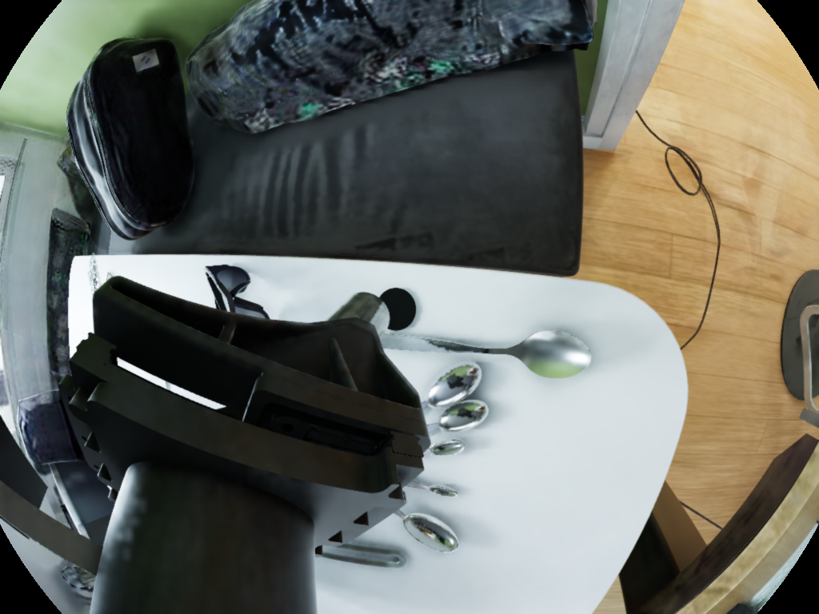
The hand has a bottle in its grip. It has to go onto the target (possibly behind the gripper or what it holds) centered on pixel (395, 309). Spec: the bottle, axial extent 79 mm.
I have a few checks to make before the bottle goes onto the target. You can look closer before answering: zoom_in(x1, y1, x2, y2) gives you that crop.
zoom_in(330, 250, 460, 380)
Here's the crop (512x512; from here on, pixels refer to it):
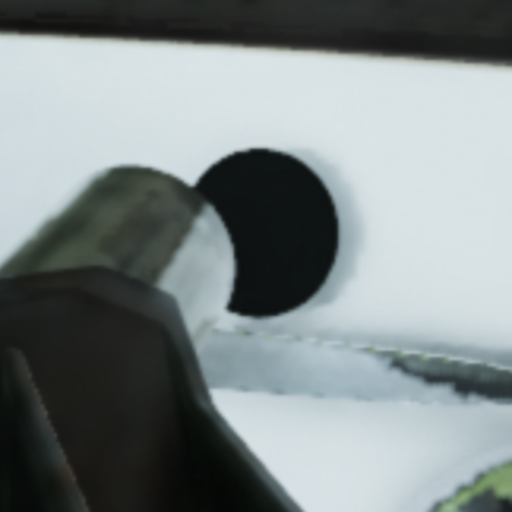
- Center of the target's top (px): [256, 233]
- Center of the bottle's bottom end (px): [138, 259]
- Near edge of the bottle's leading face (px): [233, 251]
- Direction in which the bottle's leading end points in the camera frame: [0.18, -0.34, 0.92]
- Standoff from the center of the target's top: 43.7 mm
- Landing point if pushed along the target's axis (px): [243, 253]
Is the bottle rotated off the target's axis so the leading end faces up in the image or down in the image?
Up
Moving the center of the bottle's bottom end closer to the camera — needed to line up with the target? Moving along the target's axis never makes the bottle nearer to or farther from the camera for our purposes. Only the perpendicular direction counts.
Yes
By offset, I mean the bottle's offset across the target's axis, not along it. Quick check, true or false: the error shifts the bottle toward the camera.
False
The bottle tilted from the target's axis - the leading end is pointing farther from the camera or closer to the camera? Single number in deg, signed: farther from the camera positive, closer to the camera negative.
7.7
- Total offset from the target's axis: 4.8 mm
